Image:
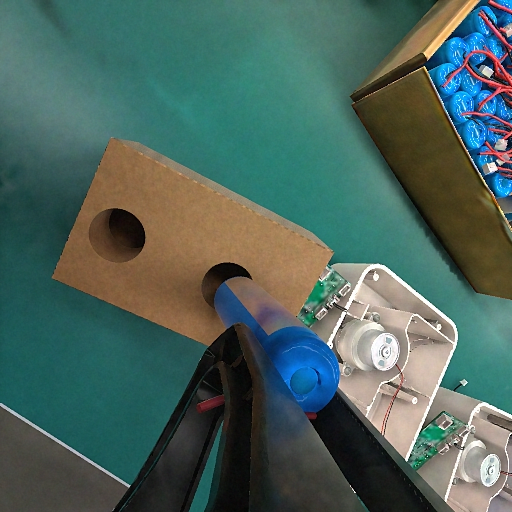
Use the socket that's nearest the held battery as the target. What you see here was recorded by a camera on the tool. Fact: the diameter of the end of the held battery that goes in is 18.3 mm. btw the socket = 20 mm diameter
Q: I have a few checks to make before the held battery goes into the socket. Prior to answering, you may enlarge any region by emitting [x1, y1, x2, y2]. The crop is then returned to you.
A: [110, 150, 360, 400]
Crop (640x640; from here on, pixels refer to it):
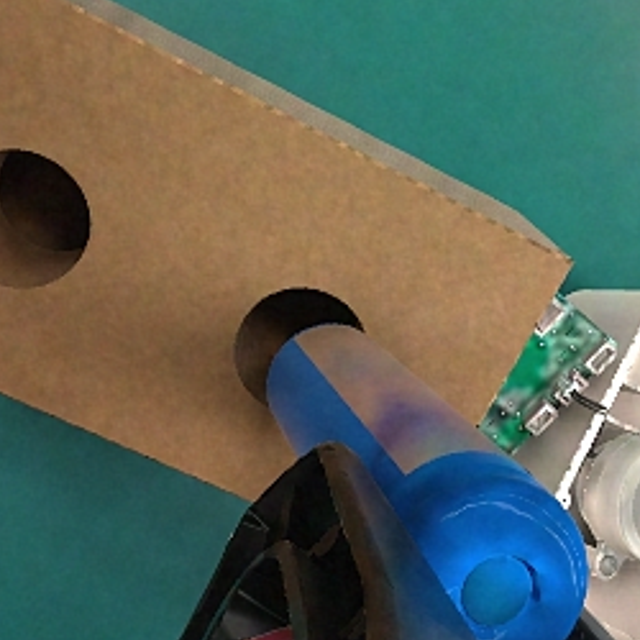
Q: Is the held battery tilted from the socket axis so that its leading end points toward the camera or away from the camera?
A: Away
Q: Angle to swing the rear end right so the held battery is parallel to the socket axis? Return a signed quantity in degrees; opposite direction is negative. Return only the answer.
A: -11
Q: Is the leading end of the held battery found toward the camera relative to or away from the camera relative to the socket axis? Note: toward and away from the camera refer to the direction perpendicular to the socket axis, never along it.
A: Away
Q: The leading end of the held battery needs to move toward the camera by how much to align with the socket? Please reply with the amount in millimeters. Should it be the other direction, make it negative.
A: 3.7
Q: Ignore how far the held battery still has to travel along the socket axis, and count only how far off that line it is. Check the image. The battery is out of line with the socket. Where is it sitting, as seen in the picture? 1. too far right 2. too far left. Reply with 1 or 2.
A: 1
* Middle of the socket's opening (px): (301, 352)
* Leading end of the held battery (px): (326, 382)
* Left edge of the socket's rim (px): (233, 354)
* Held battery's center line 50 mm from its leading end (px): (436, 518)
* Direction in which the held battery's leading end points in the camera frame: [-0.26, -0.16, 0.95]
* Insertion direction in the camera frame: [-0.07, -0.25, 0.97]
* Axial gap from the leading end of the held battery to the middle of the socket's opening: 3.3 mm
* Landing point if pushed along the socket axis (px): (326, 374)
